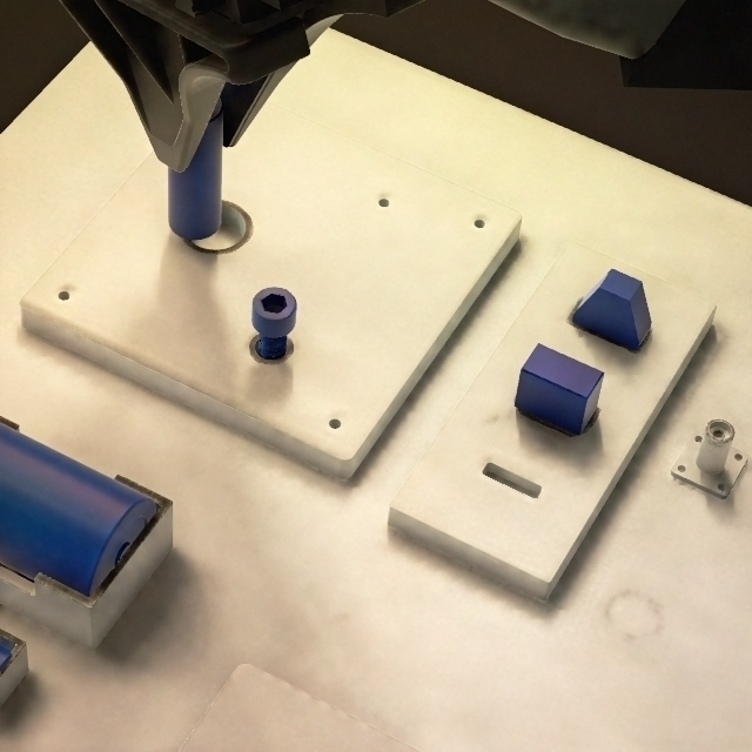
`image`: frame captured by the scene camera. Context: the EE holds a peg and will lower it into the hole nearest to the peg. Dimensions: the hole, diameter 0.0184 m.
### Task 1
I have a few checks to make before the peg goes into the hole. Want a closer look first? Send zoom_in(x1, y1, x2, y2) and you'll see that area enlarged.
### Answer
zoom_in(90, 130, 280, 320)
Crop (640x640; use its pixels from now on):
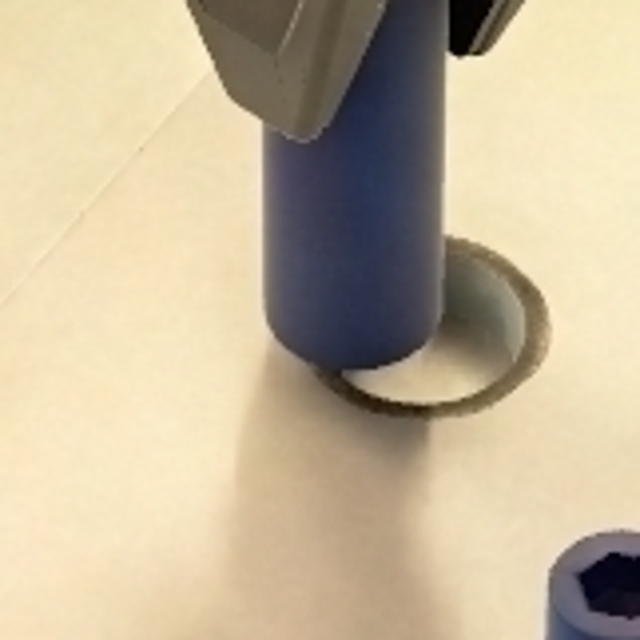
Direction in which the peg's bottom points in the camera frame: [-0.07, 0.61, 0.79]
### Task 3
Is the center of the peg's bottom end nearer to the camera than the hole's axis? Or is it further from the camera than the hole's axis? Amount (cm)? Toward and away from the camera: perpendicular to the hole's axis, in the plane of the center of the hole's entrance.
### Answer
Nearer, 0.2 cm
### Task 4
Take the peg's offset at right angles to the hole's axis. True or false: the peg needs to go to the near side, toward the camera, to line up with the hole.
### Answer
False
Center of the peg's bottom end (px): (352, 308)
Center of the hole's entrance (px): (421, 326)
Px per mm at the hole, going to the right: 11.3
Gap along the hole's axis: 0.5 cm
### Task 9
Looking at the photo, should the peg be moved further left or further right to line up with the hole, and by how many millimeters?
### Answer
Further right, 6 mm
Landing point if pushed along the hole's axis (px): (352, 344)
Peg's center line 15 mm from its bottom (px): (353, 191)
